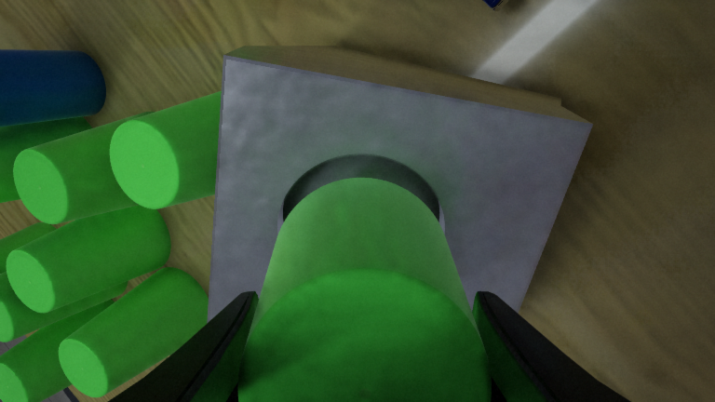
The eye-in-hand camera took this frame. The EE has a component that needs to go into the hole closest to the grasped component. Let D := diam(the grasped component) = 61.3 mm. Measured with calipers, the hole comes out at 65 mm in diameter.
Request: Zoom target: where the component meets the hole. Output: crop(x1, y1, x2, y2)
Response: crop(240, 12, 630, 402)
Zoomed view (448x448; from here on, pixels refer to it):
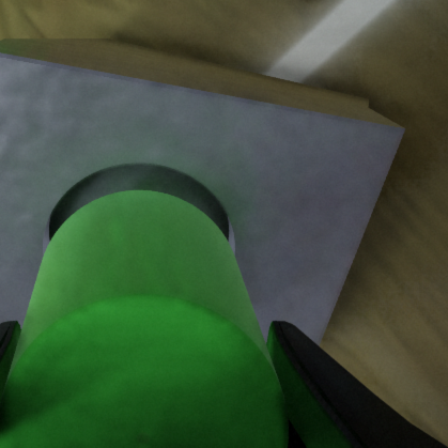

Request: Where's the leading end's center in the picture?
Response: (139, 291)

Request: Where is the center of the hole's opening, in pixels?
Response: (138, 254)

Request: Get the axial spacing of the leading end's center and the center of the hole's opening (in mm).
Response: 21.8 mm

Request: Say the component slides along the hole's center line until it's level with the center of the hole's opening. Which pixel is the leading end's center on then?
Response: (139, 256)

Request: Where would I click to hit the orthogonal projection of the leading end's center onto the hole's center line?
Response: (138, 288)

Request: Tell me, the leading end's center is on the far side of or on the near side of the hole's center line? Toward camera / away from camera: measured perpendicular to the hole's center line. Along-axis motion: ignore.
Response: Far side

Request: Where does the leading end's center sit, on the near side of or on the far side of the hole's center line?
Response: Far side

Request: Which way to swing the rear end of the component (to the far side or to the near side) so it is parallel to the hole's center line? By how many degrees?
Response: Far side, 17°

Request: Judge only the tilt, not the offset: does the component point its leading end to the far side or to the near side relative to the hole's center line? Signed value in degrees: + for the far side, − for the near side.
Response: 17

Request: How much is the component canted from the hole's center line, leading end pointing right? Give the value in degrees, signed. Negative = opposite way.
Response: 0
